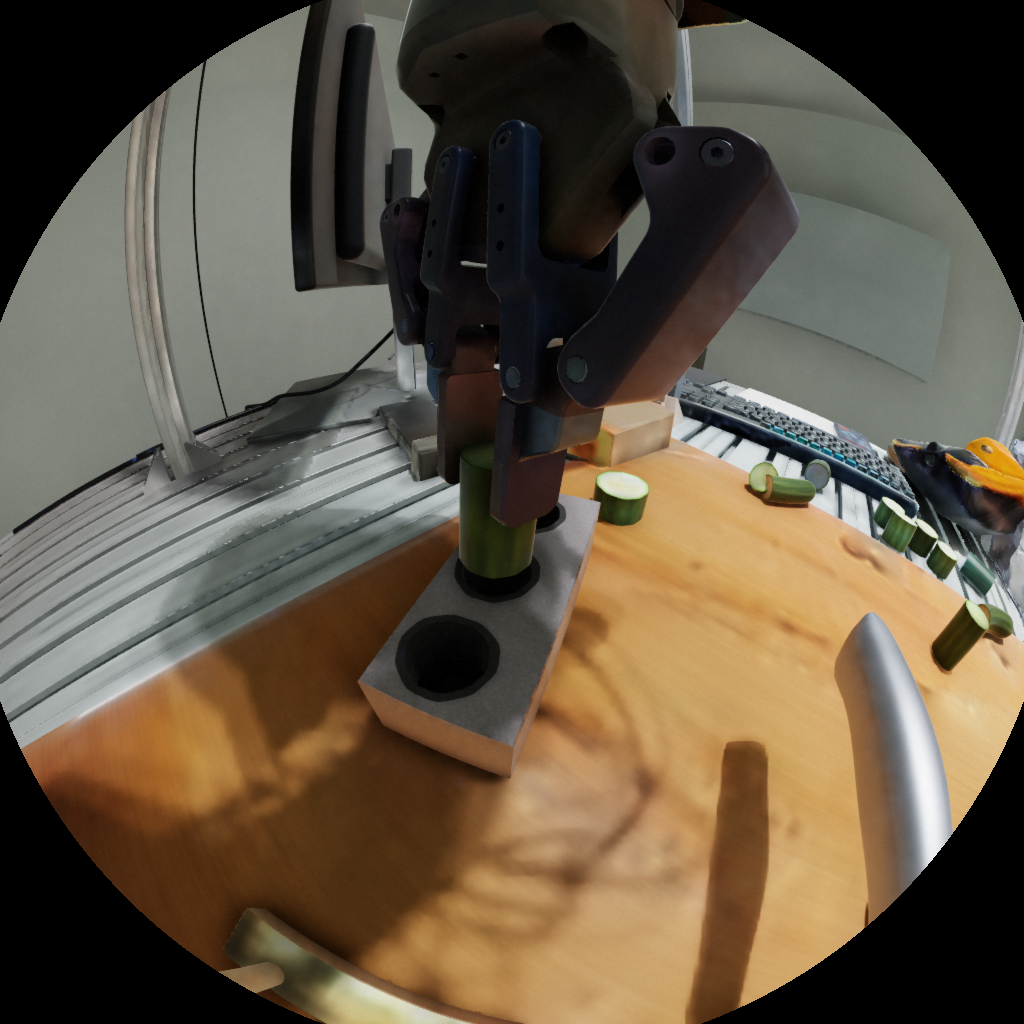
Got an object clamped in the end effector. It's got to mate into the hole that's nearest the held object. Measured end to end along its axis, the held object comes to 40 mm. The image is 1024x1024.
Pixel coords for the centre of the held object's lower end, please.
(495, 554)

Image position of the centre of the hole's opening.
(496, 569)

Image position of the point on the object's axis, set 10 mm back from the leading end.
(496, 531)

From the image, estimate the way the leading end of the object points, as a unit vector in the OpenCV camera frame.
[-0.08, 0.86, 0.51]

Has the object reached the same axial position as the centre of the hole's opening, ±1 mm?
No

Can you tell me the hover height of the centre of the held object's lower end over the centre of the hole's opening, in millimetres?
9.4 mm

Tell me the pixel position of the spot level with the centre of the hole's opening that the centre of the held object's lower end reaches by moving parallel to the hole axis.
(495, 572)

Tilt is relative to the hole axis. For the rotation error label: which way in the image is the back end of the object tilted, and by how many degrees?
Right, 3°

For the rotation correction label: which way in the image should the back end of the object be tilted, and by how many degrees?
Left, 3°

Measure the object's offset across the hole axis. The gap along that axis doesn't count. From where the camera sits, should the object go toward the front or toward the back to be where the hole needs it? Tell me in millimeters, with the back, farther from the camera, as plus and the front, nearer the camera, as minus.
+1.5 mm

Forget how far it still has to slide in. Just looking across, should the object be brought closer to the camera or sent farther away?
farther away

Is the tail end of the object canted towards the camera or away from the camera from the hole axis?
Away

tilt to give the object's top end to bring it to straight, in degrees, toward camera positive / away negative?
+4°
